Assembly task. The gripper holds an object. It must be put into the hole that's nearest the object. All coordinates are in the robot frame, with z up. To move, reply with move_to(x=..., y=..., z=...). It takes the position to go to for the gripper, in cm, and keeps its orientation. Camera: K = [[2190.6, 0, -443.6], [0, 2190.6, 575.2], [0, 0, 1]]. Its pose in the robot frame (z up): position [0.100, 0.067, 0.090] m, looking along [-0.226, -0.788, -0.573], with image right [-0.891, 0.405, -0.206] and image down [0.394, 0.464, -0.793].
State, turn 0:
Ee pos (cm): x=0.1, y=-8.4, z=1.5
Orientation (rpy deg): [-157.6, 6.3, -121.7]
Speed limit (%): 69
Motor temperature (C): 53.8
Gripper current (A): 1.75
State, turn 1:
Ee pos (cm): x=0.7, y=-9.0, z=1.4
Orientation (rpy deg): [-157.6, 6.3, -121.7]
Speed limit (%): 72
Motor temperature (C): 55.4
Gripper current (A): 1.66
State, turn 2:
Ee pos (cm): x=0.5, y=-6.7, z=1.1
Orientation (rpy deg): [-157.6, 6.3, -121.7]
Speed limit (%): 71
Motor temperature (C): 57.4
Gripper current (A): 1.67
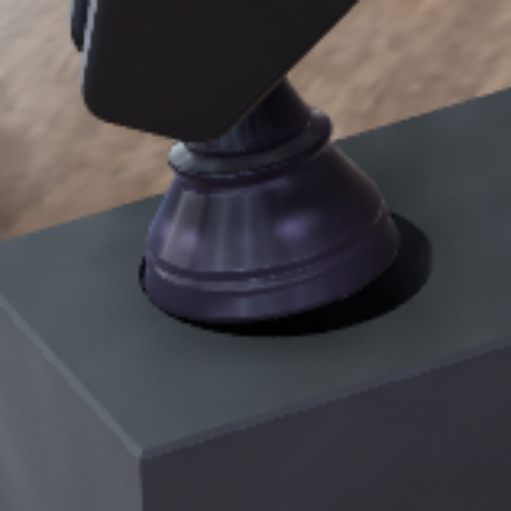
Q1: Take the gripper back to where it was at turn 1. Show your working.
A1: Now at x=0.5, y=-6.7, z=1.1
Move by x=0.2, y=-2.3, z=0.3
x: 0.5 + 0.2 = 0.7
y: -6.7 - 2.3 = -9.0
z: 1.1 + 0.3 = 1.4
Answer: move_to(x=0.7, y=-9.0, z=1.4)
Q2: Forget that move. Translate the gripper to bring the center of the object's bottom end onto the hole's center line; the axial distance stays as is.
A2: move_to(x=0.3, y=-6.8, z=1.1)
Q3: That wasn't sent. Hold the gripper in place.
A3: move_to(x=0.5, y=-6.7, z=1.1)
